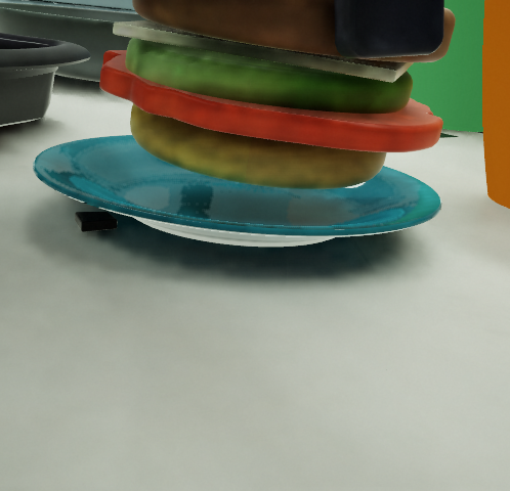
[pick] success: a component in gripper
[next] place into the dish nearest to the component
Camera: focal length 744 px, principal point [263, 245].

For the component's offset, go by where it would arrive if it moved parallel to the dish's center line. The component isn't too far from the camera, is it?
No, it isn't.
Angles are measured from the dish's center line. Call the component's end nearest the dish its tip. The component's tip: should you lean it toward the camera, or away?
toward
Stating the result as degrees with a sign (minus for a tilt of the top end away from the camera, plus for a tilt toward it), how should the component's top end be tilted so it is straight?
-3°
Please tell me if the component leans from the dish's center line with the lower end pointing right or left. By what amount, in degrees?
3° left
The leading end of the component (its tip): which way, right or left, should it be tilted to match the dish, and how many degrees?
Right, 3°
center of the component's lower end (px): [256, 155]
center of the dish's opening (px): [240, 171]
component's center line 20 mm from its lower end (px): [269, 74]
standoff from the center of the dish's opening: 4.8 mm
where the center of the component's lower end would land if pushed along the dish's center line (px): [254, 174]
